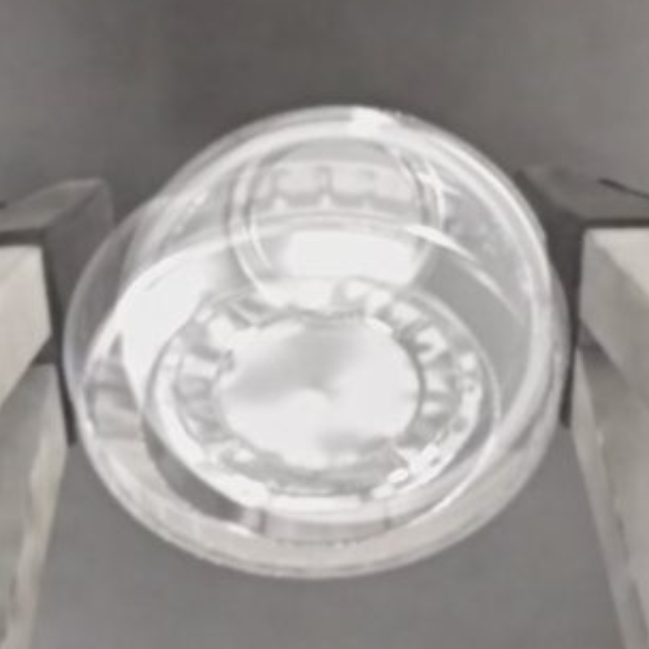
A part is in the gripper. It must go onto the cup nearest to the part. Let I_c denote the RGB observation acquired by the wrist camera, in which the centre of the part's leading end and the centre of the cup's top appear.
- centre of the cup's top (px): (339, 327)
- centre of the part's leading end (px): (318, 360)
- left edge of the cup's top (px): (113, 330)
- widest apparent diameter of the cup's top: 449 px
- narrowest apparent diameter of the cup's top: 416 px
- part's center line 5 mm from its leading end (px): (319, 395)
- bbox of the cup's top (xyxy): [113, 110, 562, 529]
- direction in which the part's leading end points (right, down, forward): [-0.05, -0.54, 0.84]
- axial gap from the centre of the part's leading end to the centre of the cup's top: 6.9 mm
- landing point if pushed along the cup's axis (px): (318, 332)
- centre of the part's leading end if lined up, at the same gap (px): (340, 355)
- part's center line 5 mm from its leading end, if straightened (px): (318, 381)
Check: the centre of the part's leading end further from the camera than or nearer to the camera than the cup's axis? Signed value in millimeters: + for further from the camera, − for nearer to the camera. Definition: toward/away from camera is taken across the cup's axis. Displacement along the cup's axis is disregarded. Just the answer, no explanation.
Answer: 0.5
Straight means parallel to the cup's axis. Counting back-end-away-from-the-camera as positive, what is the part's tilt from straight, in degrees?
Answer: 16.7 degrees
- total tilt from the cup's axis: 16.8 degrees
